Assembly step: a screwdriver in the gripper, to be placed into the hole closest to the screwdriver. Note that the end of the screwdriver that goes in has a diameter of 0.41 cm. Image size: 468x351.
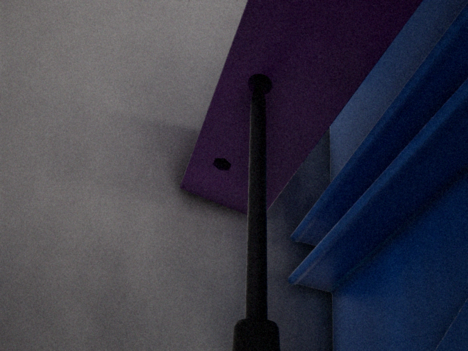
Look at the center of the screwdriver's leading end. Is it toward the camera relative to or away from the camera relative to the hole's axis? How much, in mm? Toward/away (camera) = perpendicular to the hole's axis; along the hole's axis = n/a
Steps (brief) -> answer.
Leading end at (258, 86), hole at (260, 84)
Gap along the axis ≈ 0.7 mm
Pushed straight in, it lands at (258, 85)
Its miss has a component of 0.7 px away from the camera
Scale that way ≈ 2.94 px/mm
Offset = 0.7 / 2.94 = 0.2 mm
Answer: away, 0.2 mm

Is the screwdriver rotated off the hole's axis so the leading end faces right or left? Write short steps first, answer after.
Leading end at (258, 86)
50 mm back along its center line: (256, 251)
If it were straight, that would be at (208, 235)
The difference has a component of 51.6 px right
At about 4.99 px/mm, that's 51.6 / 4.99 = 10.3 mm
Its tail end leans asin(10.3 / 50) = 12° that way, so its leading end points left
Answer: left

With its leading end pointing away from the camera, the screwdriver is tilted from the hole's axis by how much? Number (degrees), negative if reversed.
-2

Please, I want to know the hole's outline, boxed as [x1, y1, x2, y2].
[247, 73, 272, 94]

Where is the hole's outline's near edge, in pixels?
(263, 74)

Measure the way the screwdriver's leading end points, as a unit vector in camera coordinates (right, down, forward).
[0.04, -0.80, 0.59]

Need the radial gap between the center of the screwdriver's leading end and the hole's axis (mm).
0.4 mm
